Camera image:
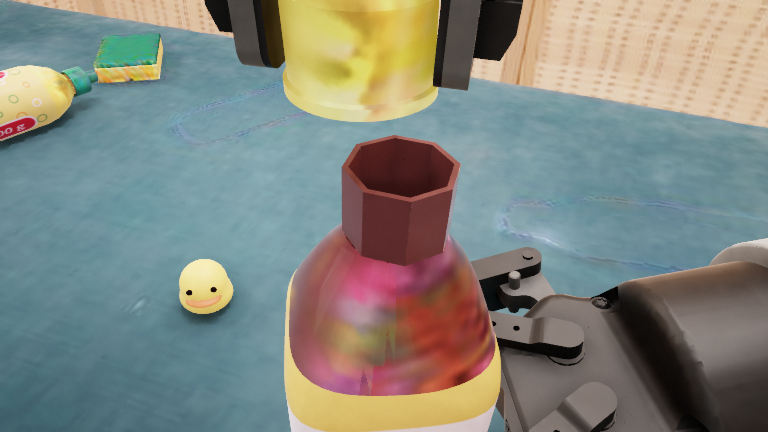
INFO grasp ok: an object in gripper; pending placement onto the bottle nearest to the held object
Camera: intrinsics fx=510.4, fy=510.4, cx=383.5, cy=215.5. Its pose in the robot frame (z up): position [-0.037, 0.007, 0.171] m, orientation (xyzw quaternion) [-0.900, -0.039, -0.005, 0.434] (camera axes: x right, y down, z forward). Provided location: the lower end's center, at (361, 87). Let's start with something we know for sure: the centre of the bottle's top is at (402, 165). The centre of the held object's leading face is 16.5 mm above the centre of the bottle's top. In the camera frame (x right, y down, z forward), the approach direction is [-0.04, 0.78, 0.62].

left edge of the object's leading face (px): (285, 85)
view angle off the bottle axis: 57.3 degrees
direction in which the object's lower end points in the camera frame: [-0.02, 0.78, 0.63]
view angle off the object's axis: 64.9 degrees
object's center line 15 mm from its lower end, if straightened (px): (362, 17)
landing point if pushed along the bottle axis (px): (360, 152)
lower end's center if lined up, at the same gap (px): (407, 99)

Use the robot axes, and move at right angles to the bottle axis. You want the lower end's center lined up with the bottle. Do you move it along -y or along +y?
-y

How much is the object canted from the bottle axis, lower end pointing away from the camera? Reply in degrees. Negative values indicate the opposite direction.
0.6

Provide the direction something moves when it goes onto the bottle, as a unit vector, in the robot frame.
[0.00, 0.00, -1.00]

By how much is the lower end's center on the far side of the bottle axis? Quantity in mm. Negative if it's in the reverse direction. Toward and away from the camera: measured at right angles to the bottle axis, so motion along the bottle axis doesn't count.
4.5

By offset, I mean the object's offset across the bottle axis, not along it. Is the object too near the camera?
No

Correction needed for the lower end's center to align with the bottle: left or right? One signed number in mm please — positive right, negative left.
9.9

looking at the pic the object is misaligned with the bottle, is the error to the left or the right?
to the left

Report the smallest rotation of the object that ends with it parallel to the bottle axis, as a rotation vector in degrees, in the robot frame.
[-1, 1, 0]

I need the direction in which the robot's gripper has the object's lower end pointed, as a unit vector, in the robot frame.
[0.02, 0.01, -1.00]
